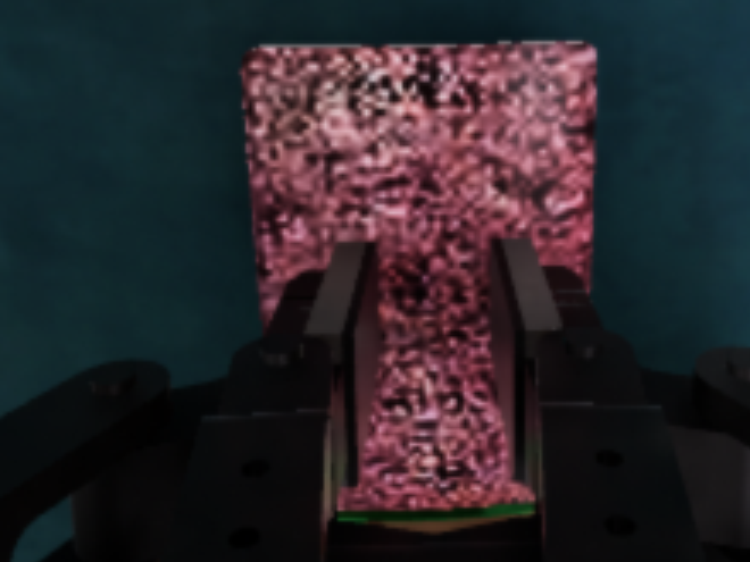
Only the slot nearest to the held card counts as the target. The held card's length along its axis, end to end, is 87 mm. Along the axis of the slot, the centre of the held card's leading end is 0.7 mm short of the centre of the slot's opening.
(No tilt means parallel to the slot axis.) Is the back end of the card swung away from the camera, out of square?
Yes

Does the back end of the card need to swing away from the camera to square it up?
No

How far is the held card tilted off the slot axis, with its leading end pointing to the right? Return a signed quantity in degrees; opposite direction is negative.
0

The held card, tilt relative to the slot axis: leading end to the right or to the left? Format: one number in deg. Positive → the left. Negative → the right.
0

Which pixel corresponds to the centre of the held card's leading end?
[430, 505]

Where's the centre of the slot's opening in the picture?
[427, 510]

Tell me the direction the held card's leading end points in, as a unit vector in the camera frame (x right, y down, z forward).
[0.01, 0.96, 0.27]

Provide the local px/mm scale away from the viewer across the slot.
4.2

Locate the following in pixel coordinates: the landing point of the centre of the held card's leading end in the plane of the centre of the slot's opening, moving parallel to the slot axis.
[431, 507]
